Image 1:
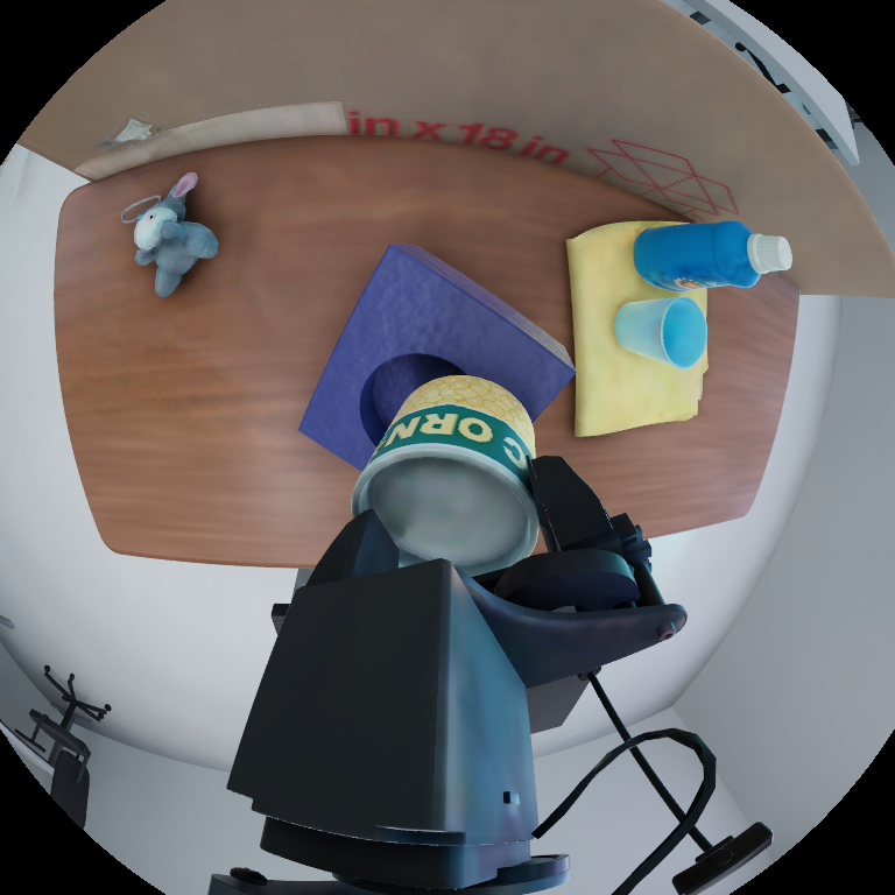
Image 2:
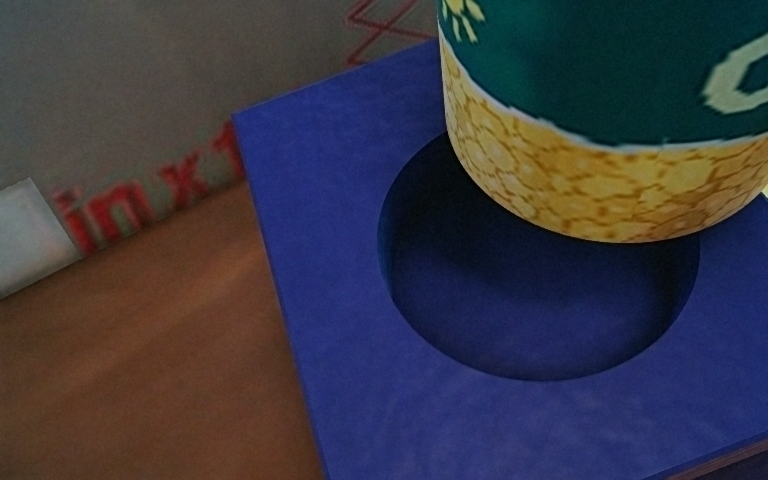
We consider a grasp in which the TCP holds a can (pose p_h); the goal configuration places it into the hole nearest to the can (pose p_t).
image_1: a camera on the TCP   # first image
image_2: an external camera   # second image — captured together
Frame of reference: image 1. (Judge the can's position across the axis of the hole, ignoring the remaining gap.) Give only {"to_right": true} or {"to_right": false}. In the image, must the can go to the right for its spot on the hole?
{"to_right": false}
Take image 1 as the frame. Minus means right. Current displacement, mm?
-23.5 mm
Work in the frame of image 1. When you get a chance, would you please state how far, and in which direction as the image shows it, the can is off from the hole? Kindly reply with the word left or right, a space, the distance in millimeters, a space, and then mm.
right 23.5 mm
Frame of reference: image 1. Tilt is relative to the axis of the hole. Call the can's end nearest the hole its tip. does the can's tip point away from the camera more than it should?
no
